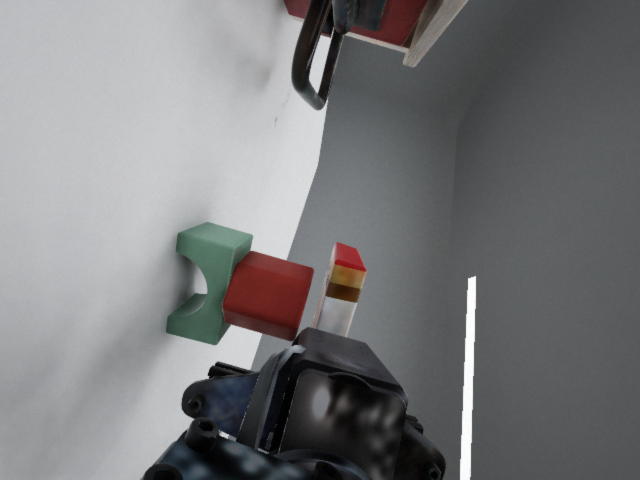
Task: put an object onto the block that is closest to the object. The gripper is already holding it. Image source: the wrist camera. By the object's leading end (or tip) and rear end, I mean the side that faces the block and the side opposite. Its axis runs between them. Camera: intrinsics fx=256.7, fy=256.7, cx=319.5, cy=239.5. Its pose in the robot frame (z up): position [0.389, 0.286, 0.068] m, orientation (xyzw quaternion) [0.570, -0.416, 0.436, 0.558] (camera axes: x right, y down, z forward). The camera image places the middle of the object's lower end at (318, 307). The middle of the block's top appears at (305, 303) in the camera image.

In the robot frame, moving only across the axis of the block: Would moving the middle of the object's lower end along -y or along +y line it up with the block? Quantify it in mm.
Can't tell exactly from this view: probably between 0.0 mm and 11.0 mm +y. A closer look or another angle would help.

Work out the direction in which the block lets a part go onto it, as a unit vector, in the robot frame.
[0.00, 0.00, -1.00]

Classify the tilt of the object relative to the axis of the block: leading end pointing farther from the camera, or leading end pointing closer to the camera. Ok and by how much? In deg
farther, 1°

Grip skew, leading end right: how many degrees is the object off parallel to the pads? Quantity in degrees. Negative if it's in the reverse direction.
-89

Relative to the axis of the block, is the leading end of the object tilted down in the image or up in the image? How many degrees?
0°

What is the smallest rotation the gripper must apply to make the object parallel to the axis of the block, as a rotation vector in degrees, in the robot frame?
[1, -1, 0]

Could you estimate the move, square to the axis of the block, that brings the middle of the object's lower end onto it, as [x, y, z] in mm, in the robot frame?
[1.0, 3.5, 0.0]

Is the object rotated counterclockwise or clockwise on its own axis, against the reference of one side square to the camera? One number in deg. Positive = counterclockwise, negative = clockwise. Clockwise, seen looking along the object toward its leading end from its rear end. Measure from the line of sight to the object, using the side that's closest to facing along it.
26

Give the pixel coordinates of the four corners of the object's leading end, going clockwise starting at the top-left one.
(335, 239), (334, 260), (296, 391), (307, 338)

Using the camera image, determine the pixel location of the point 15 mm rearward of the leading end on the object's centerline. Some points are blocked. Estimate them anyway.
(342, 314)

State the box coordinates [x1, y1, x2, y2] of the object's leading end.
[296, 239, 335, 391]

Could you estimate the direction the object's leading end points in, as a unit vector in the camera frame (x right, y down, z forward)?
[-0.96, -0.26, 0.01]

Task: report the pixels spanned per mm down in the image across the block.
1.8

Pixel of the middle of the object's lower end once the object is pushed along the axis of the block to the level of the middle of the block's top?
(304, 303)

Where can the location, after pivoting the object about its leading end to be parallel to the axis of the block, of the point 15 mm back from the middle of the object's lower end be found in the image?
(342, 314)
